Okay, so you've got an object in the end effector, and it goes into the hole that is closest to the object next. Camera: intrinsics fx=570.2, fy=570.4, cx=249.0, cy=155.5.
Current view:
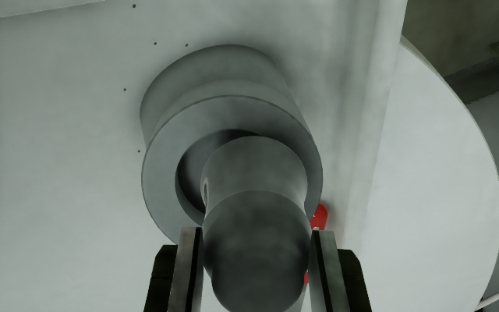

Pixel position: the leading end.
(253, 184)
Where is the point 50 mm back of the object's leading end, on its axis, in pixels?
(256, 250)
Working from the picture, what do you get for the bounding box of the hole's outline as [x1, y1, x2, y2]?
[174, 128, 289, 234]
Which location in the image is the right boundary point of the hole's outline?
(290, 180)
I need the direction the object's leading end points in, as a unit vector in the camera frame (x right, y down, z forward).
[-0.01, -0.39, 0.92]
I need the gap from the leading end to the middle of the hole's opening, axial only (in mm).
3.6 mm
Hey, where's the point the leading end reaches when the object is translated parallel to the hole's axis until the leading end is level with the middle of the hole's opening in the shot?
(253, 181)
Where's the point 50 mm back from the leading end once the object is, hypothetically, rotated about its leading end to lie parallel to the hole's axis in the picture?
(260, 245)
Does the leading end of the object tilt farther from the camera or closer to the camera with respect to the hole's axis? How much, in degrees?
Closer, 2 degrees
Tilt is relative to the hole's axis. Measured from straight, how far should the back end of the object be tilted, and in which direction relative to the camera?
2°, toward the camera
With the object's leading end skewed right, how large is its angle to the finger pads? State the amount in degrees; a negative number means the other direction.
-1
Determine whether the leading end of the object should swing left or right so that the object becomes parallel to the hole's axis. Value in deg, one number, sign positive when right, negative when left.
-1
